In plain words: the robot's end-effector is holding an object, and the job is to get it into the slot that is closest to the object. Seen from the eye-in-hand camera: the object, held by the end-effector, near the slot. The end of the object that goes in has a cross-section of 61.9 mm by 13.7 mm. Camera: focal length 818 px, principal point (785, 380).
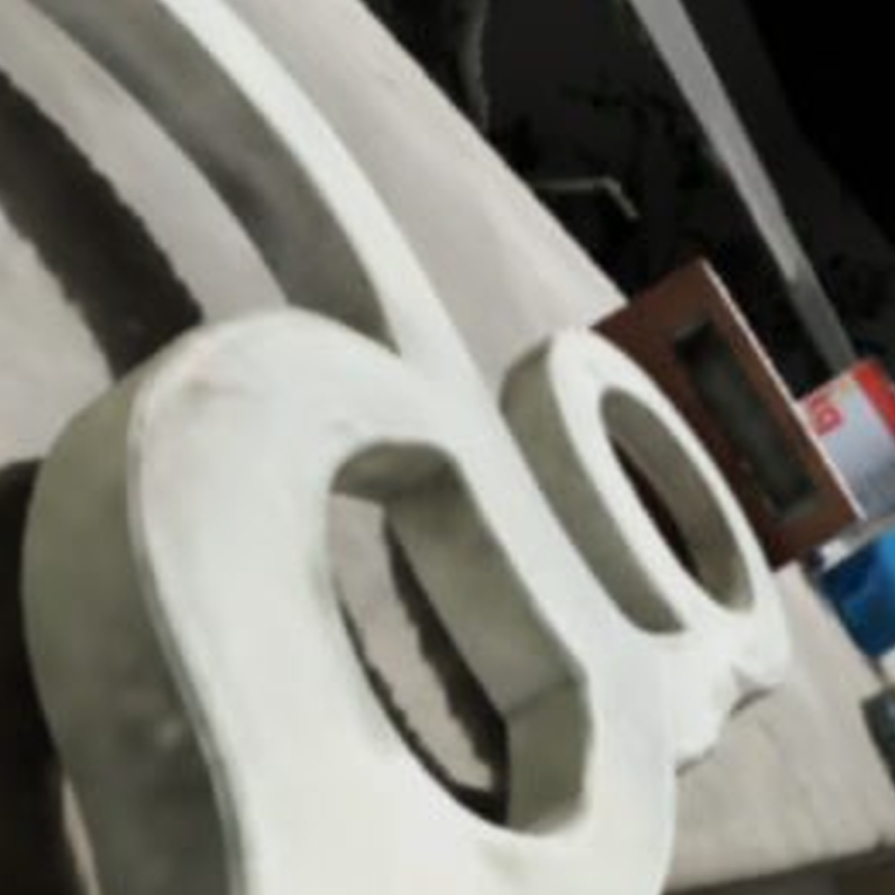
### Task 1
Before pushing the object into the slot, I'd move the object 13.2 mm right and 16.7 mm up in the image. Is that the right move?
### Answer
No. Swing the object's back end 10° up in the image, pivoting on its leading end. Then make that move, and guide it straight in.
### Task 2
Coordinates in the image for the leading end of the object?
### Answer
(692, 470)
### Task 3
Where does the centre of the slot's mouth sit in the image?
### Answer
(741, 416)
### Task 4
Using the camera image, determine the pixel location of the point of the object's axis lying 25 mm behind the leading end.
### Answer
(671, 485)
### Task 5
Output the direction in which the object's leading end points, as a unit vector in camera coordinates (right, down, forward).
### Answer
[0.11, -0.05, 0.99]
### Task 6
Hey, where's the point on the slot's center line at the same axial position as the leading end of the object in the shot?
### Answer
(736, 414)
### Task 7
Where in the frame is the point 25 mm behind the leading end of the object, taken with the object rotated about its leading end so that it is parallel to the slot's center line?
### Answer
(671, 468)
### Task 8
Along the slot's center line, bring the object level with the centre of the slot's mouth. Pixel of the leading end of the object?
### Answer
(698, 471)
